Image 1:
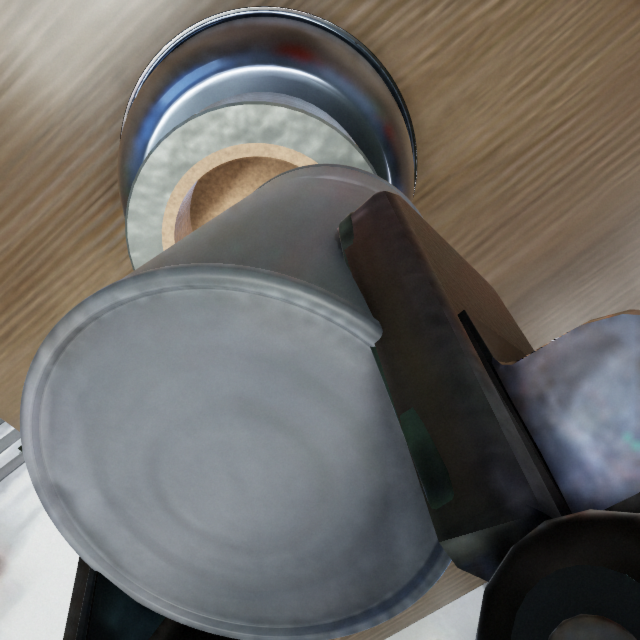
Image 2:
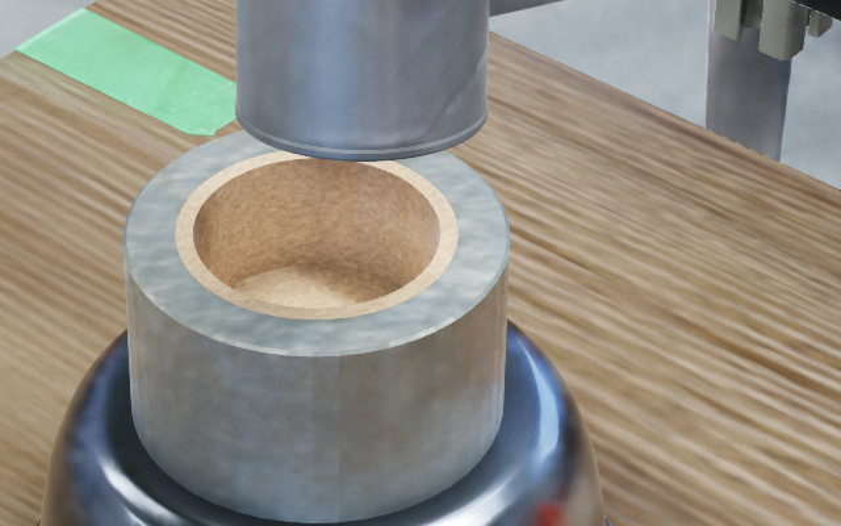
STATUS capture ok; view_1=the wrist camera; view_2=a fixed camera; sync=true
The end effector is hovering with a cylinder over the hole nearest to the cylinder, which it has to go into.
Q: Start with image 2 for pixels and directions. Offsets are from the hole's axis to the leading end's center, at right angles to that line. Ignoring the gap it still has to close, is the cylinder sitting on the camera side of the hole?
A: Yes

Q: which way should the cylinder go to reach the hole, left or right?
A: left

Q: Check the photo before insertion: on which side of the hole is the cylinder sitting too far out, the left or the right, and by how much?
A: The right, 8 mm

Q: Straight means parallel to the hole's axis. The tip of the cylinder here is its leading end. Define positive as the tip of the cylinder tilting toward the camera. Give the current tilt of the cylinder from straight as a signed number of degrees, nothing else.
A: 12
